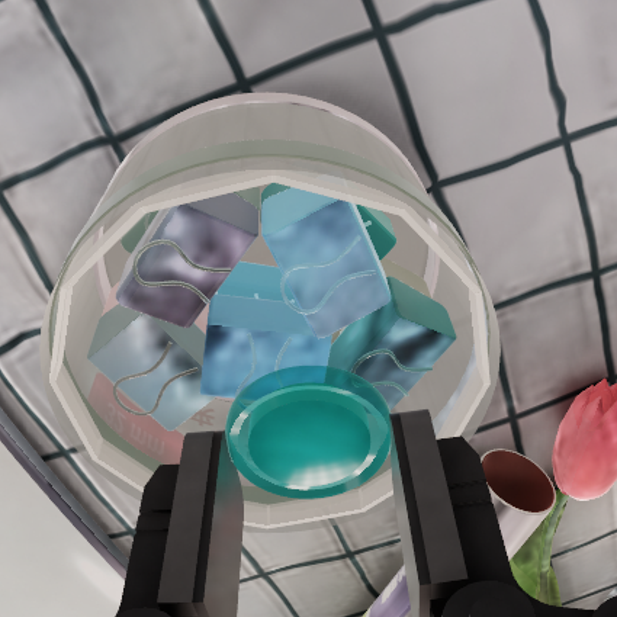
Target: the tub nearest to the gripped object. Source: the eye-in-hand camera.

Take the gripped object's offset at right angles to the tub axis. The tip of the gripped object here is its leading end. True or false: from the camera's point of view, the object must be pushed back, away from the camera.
True
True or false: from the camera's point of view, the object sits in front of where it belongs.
True
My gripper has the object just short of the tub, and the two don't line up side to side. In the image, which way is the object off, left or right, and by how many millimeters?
Right, 7 mm
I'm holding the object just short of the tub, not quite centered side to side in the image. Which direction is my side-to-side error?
Rightward.
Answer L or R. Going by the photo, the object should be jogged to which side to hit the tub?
L
